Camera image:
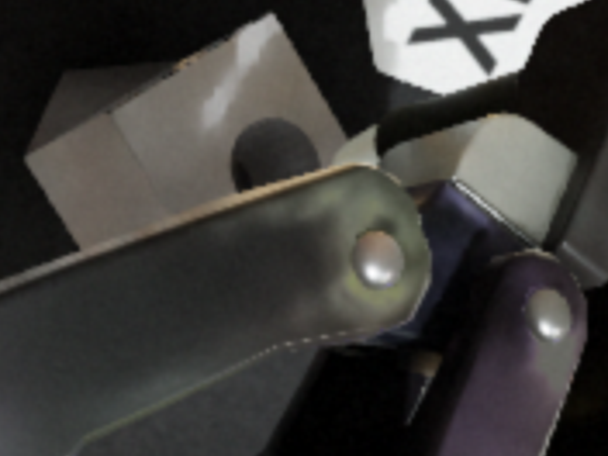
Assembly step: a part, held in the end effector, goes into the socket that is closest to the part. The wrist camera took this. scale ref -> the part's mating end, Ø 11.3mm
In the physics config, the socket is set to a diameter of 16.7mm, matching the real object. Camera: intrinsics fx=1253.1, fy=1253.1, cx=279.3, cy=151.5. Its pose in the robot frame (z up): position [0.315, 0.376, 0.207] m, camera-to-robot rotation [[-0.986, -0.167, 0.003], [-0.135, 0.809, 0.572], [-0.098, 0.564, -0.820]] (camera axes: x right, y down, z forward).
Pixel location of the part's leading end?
(342, 162)
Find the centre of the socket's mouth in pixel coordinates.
(276, 168)
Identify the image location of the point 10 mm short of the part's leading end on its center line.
(376, 152)
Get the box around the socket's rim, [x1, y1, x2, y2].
[230, 117, 321, 220]
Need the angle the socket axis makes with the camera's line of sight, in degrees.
32
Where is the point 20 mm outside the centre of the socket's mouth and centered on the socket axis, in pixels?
(345, 144)
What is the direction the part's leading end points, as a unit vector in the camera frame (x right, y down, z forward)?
[-0.49, 0.16, 0.85]
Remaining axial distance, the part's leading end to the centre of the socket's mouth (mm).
1.9 mm
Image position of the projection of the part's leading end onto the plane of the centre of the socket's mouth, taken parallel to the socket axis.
(335, 164)
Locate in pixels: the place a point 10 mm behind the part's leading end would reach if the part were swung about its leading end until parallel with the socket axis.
(377, 150)
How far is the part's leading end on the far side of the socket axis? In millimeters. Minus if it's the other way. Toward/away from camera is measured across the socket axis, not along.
11.1
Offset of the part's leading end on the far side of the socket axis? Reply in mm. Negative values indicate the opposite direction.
11.1
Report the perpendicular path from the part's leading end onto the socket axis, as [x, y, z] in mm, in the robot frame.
[9.4, -1.6, 6.2]
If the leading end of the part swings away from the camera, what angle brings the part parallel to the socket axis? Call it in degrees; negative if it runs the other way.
-1
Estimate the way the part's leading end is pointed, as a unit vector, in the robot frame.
[0.46, 0.68, -0.56]
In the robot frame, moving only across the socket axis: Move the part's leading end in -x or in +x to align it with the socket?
+x
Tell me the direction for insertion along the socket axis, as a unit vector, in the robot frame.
[0.47, 0.70, -0.53]
